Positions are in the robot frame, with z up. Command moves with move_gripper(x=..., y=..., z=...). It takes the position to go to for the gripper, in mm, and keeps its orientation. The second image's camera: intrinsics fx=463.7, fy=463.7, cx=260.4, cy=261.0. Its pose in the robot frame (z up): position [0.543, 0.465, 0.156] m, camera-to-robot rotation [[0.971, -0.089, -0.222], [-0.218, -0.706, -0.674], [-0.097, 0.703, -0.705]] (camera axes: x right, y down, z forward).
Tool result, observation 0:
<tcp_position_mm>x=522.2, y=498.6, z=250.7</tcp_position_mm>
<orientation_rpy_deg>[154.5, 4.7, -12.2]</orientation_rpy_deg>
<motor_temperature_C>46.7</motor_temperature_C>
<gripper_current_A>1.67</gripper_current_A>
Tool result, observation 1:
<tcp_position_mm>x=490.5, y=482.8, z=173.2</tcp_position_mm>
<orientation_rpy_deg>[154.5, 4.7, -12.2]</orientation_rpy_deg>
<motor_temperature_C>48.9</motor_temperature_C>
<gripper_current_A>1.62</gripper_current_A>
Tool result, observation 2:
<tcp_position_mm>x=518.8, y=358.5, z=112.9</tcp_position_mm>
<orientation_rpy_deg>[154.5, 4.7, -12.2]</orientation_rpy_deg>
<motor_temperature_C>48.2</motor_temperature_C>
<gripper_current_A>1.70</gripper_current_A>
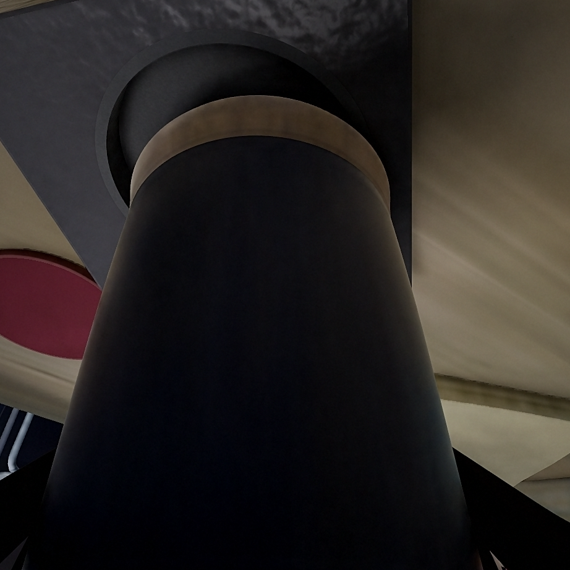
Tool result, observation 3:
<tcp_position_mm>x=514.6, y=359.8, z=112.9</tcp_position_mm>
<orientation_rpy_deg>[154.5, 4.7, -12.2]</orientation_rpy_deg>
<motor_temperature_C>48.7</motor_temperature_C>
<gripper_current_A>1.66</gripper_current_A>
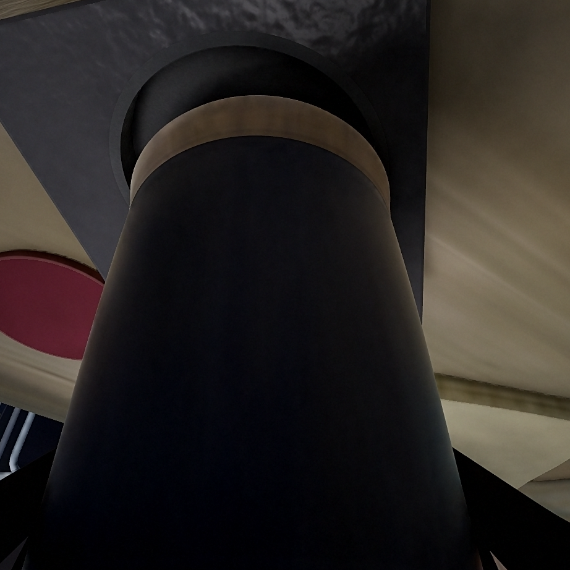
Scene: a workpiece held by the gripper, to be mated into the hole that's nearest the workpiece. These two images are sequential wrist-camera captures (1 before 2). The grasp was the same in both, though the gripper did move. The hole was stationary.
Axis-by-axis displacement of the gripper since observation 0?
x=-7.6, y=-138.8, z=-137.8
